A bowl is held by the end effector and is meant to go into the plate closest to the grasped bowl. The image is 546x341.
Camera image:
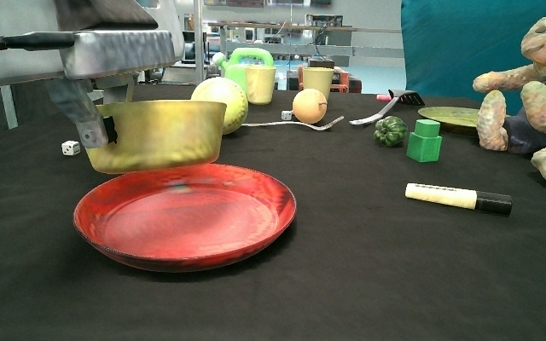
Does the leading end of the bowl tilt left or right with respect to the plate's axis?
Right

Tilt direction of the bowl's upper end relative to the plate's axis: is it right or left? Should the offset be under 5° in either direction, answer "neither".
neither

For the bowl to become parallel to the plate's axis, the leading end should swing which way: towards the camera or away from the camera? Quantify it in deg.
17° away

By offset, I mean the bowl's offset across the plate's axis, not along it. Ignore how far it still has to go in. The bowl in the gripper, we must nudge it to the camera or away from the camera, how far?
Away from the camera, 11.1 mm.

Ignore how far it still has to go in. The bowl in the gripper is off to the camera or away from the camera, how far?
To the camera, 11.1 mm.
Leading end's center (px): (159, 168)
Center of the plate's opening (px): (191, 198)
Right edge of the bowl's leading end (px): (212, 163)
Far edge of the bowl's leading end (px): (161, 165)
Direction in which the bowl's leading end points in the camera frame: [0.08, 0.99, 0.08]
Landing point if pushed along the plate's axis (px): (162, 206)
